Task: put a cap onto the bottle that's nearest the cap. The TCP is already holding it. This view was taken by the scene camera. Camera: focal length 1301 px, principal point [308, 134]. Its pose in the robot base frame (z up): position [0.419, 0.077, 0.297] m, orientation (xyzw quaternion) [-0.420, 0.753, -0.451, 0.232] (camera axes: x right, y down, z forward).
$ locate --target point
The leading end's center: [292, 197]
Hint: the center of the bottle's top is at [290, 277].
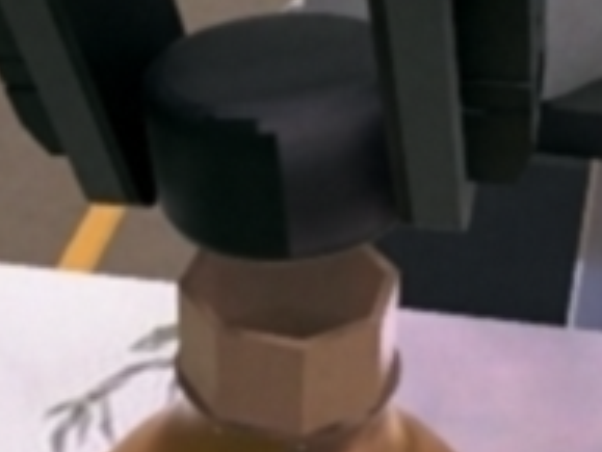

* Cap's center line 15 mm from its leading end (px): [279, 79]
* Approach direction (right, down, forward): [-0.03, 0.87, 0.49]
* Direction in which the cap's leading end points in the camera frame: [0.09, 0.88, 0.47]

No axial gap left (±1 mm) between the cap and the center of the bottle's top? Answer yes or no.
No
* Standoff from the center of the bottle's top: 5.4 mm
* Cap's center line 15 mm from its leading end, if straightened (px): [295, 80]
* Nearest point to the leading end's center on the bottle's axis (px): [291, 237]
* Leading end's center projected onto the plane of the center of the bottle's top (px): [291, 237]

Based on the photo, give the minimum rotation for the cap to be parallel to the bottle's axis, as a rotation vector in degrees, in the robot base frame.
[5, -4, 0]

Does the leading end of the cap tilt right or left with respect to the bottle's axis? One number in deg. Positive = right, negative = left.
7

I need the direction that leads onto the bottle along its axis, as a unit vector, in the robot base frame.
[0.00, 0.00, -1.00]

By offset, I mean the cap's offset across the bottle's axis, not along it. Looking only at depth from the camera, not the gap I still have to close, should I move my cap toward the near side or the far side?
Toward the near side.

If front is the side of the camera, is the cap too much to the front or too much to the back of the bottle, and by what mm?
Too much to the back, 8.0 mm.

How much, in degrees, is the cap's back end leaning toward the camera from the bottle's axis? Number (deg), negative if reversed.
-1

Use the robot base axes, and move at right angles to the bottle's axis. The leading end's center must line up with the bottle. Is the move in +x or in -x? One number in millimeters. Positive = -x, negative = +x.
6.8

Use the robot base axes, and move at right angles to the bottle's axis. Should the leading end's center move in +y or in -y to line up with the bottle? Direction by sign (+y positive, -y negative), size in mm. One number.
4.3
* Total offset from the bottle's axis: 8.0 mm
